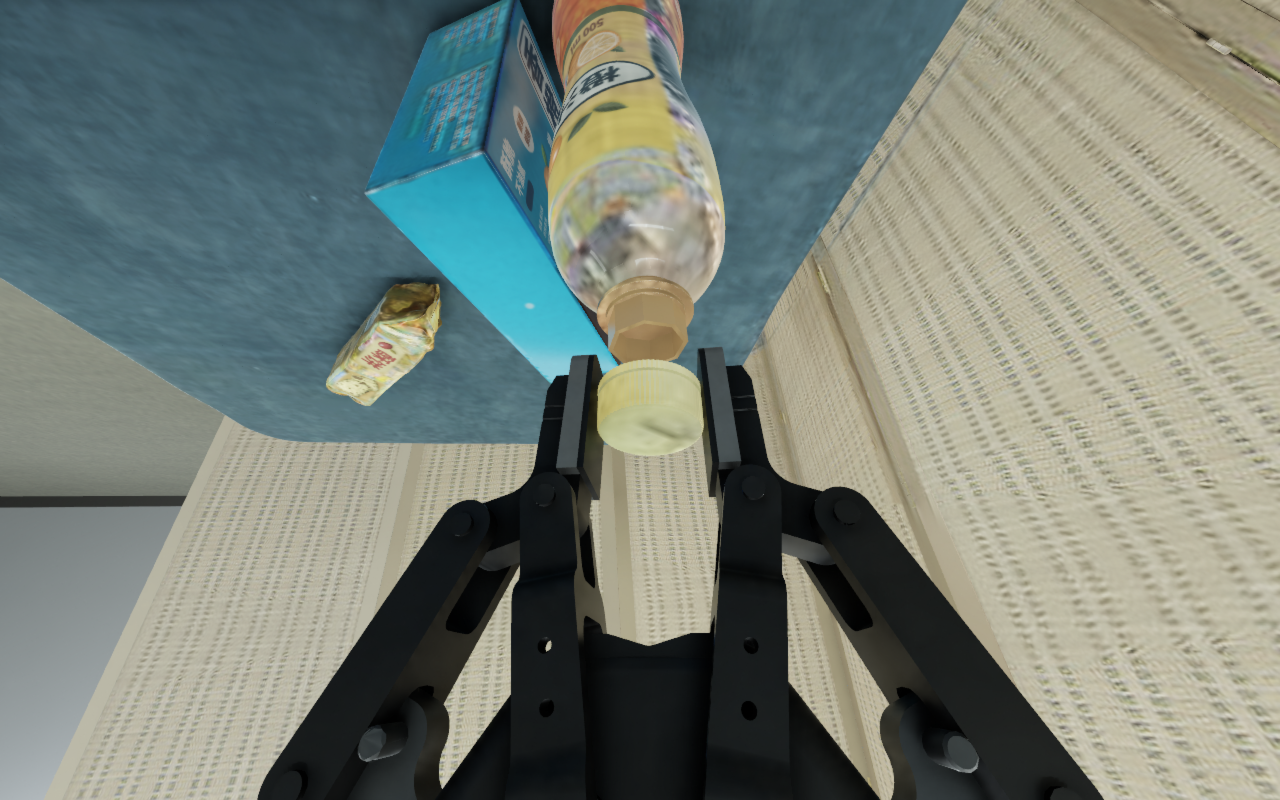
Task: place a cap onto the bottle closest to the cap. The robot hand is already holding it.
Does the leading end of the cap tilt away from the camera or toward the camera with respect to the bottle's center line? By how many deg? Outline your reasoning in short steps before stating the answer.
If it were straight, the cap would be seen about 61° from end-on
It's seen about 55° from end-on
Its back end leans 61 - 55 = 6° toward the camera, so its leading end points away from the camera
=> 6 degrees away
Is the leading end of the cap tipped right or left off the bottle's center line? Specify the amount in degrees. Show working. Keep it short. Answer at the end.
Leading end at (649, 391)
10 mm back along its center line: (649, 420)
If it were straight, that would be at (651, 422)
The difference has a component of 2.0 px left
At about 3.53 px/mm, that's 2.0 / 3.53 = 0.6 mm
Its back end leans asin(0.6 / 10) = 3° that way, so its leading end points right
=> 3 degrees right
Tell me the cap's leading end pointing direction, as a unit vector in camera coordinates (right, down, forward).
[0.01, -0.83, 0.56]
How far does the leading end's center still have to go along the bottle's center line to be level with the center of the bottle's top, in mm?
16.3 mm
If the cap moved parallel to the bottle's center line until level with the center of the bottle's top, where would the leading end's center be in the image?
(646, 346)
